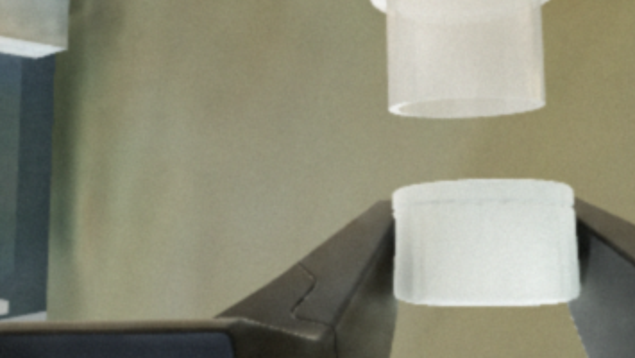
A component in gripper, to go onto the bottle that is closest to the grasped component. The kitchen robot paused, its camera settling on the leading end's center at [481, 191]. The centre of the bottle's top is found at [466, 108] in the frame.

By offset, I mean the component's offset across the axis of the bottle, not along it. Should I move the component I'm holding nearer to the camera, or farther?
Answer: I should move it nearer.
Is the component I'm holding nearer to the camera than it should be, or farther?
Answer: It's farther than it should be.
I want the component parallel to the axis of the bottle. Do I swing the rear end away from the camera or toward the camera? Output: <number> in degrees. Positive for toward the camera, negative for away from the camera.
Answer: -8
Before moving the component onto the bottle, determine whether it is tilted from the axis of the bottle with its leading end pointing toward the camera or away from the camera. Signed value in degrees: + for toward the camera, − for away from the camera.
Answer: -8
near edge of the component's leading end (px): [481, 178]
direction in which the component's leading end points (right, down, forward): [-0.01, -0.98, 0.21]
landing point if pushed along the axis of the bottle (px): [478, 118]
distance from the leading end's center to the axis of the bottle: 14.3 mm
